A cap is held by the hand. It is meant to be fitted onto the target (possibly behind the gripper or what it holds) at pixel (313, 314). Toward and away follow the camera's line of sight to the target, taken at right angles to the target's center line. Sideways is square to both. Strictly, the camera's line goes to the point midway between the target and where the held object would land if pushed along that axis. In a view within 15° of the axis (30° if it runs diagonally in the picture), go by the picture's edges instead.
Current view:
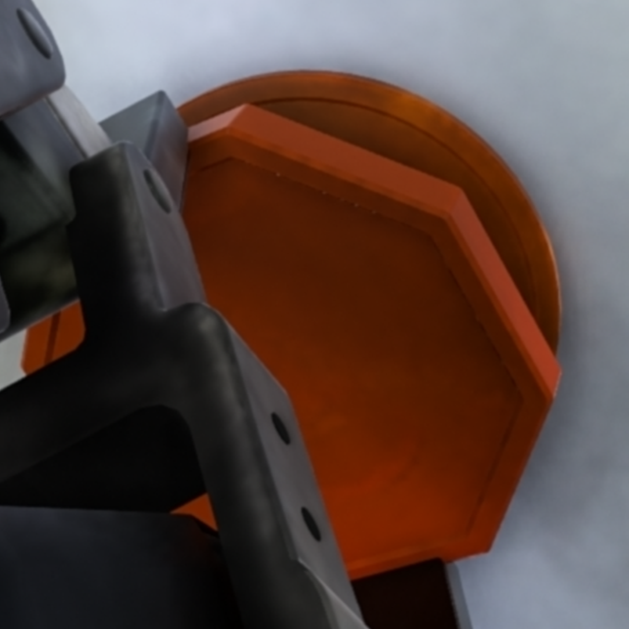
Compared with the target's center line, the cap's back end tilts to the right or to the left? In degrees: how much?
left, 1.2°
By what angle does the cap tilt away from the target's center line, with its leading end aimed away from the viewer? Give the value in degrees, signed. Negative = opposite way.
-12.1
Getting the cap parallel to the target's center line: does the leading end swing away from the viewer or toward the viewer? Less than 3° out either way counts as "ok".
away
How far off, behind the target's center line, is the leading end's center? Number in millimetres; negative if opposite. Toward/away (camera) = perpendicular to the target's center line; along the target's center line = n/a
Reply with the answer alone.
-0.3
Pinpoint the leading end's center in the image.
x=293, y=352
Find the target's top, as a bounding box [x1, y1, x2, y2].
[77, 75, 558, 534]
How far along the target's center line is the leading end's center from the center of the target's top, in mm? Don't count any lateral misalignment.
13.3 mm
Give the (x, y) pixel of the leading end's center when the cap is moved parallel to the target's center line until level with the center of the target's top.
x=314, y=312
